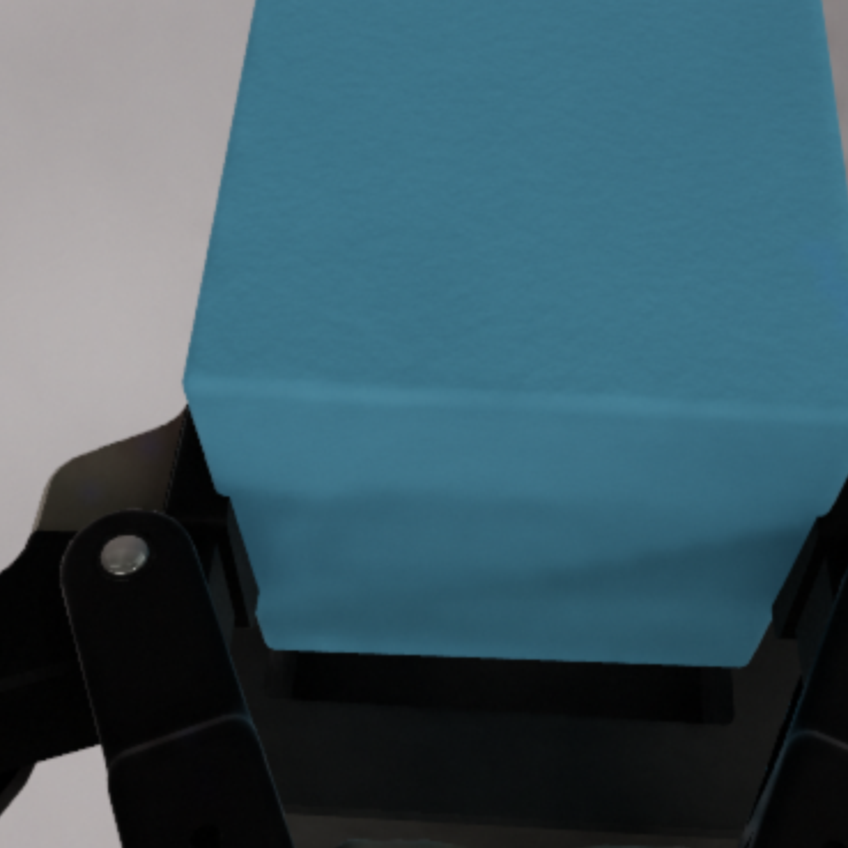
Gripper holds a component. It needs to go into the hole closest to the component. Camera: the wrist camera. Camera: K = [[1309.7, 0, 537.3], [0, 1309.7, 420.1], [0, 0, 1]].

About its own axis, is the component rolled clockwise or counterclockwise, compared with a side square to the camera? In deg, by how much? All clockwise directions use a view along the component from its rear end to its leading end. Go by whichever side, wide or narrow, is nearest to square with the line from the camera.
Counterclockwise, 2 degrees
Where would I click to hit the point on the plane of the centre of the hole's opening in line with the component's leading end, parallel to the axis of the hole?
(508, 536)
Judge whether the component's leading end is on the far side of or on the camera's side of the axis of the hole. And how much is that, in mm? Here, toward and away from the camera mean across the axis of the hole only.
Camera's side, 3.6 mm
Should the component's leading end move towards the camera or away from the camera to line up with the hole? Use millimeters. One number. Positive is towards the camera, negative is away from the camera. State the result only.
-3.6
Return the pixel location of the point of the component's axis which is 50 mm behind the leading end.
(535, 206)
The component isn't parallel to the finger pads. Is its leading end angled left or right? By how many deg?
0 degrees
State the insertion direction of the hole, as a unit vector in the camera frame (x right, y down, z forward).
[-0.06, 0.64, 0.76]
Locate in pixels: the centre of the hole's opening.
(510, 517)
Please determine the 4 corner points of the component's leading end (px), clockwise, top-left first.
(316, 262), (722, 282), (749, 671), (264, 653)
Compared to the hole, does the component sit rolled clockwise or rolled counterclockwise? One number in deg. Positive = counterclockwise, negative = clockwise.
1
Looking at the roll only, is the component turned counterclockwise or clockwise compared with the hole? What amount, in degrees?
Counterclockwise, 1 degree
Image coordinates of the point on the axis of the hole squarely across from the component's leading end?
(516, 429)
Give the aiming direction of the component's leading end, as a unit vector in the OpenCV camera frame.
[-0.06, 0.52, 0.85]
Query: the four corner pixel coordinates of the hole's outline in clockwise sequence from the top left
(326, 347), (710, 372), (735, 725), (260, 697)
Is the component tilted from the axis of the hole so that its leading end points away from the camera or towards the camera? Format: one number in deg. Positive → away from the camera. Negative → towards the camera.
9
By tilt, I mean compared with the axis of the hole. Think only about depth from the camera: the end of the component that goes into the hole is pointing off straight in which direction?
Away from the camera
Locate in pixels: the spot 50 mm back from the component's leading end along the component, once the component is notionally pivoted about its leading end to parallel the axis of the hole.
(537, 155)
